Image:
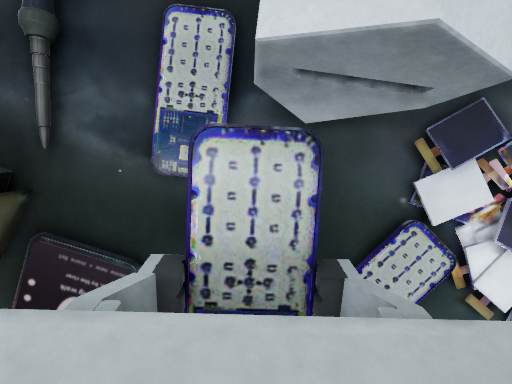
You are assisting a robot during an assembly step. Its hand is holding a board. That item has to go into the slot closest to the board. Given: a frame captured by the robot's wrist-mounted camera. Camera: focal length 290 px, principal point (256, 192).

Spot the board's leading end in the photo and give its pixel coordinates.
(257, 126)
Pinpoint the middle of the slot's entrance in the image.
(359, 81)
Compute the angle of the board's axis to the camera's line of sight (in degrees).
84
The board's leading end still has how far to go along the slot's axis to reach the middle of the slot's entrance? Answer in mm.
20.4 mm
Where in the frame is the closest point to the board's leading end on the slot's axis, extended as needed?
(350, 138)
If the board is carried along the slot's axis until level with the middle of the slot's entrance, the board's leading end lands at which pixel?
(264, 69)
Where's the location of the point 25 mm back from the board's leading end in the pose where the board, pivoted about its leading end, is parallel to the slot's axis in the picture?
(248, 193)
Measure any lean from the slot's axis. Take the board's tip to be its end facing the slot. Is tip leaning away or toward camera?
toward
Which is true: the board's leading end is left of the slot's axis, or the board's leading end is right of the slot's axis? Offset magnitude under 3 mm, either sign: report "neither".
Left
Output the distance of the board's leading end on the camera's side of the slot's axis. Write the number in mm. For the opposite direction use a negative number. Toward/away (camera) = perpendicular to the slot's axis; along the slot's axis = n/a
5.1
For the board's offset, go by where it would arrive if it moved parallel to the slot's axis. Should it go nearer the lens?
No
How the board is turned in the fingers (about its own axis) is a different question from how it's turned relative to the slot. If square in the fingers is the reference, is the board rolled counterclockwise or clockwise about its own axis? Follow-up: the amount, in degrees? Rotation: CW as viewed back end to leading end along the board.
1° clockwise
